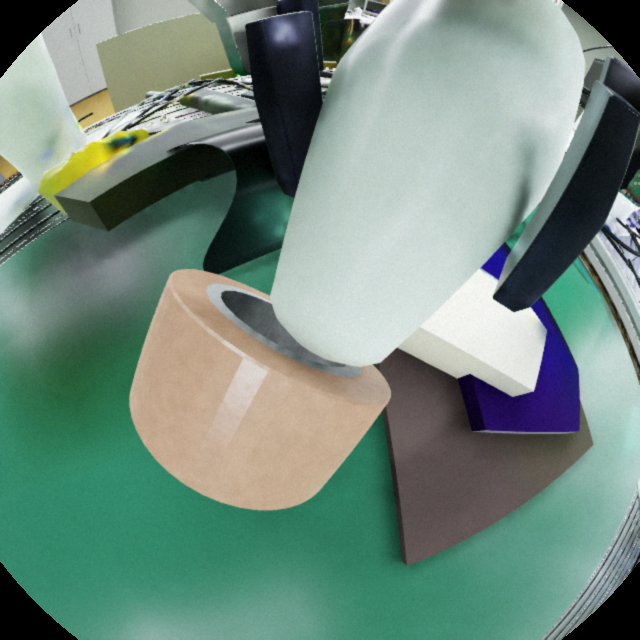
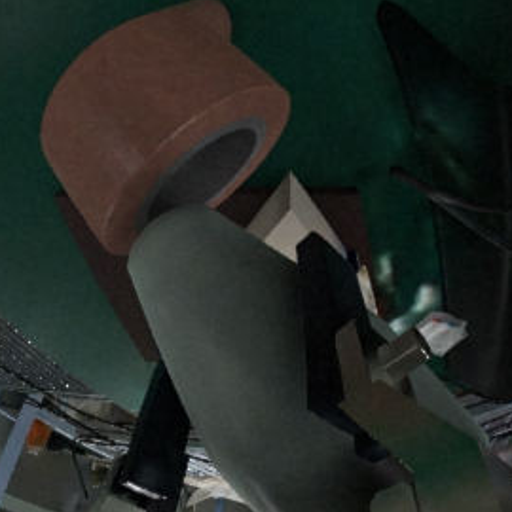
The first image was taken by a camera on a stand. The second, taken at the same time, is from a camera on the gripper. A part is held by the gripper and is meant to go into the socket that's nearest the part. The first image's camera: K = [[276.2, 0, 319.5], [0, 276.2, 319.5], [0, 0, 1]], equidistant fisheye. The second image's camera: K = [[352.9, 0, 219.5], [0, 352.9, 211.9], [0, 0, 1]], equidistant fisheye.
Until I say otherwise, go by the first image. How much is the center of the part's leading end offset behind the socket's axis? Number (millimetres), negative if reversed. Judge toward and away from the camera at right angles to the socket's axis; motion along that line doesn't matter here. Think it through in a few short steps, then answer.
The first image: leading end at [313, 348], socket at [286, 325]
The second image: leading end at [157, 222], socket at [204, 180]
Let g be the gap along the axis, d the offset away from the first image's camera, and s the offset to the right in the first image
s ≈ 10.5 mm
In the first image it looks -2.0 mm out along the axis: 0.98 g + 0.22 d - 0.01 s = -2.0
In the second image it looks -21.4 mm across the axis (right is positive): 0.69 d - 0.73 s = -21.4
Solving: g = 2.5 mm, d = -19.9 mm
=> -19.9

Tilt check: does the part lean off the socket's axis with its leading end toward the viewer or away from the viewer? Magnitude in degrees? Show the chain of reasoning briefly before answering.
If it were straight, the part would be seen about 76° from end-on
It's seen about 75° from end-on
Its rear end leans 76 - 75 = 1° toward the viewer, so its leading end points away from the viewer
=> Away, 1°

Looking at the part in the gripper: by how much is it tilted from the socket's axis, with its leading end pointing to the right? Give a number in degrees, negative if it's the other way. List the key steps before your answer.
Leading end at [313, 348]
50 mm back along its center line: [406, 191]
If it were straight, that would be at [404, 191]
The difference has a component of 1.7 px to the right
At about 3.67 px/mm, that's 1.7 / 3.67 = 0.5 mm
Its rear end leans asin(0.5 / 50) = 1° that way, so its leading end points to the left
=> -1
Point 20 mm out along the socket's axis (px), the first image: [315, 274]
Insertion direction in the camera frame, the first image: [-0.50, 0.86, 0.14]
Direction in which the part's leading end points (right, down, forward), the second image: [-0.63, -0.75, 0.22]
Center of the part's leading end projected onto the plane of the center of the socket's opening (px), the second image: [152, 216]
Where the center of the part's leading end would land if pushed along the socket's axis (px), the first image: [308, 356]
